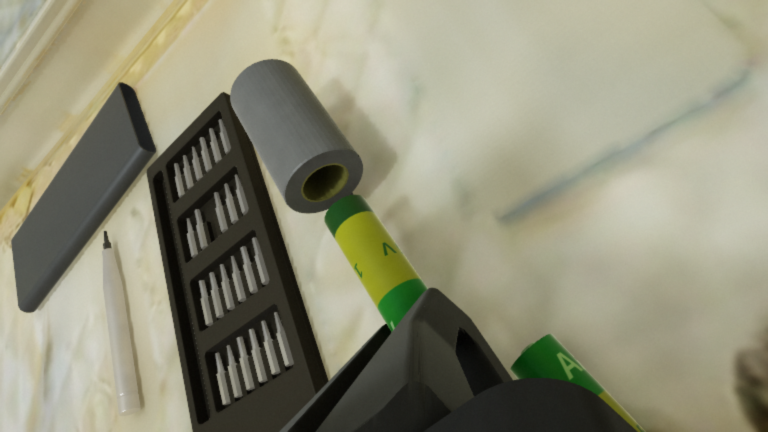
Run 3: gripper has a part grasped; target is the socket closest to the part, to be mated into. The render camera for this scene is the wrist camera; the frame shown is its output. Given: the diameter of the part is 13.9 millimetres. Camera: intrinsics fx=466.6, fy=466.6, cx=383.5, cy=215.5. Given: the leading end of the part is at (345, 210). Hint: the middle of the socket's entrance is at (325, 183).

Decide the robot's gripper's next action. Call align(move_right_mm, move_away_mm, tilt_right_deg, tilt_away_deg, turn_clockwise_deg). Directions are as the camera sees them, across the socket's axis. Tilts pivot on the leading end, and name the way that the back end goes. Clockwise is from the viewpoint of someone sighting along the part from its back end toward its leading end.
align(-0.5, -0.2, 0, 1, 0)

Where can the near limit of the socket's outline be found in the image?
(317, 170)

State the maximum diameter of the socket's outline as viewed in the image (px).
48 px

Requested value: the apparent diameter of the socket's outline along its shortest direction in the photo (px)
30 px

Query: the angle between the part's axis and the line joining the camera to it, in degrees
56 degrees

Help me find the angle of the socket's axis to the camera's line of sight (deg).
52 degrees

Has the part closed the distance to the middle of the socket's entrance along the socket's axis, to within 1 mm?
No

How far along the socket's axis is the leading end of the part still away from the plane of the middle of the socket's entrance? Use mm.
13 mm

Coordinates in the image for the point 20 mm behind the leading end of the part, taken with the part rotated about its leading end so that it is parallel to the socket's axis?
(377, 261)

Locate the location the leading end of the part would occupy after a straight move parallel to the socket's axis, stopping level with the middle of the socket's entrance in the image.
(326, 182)
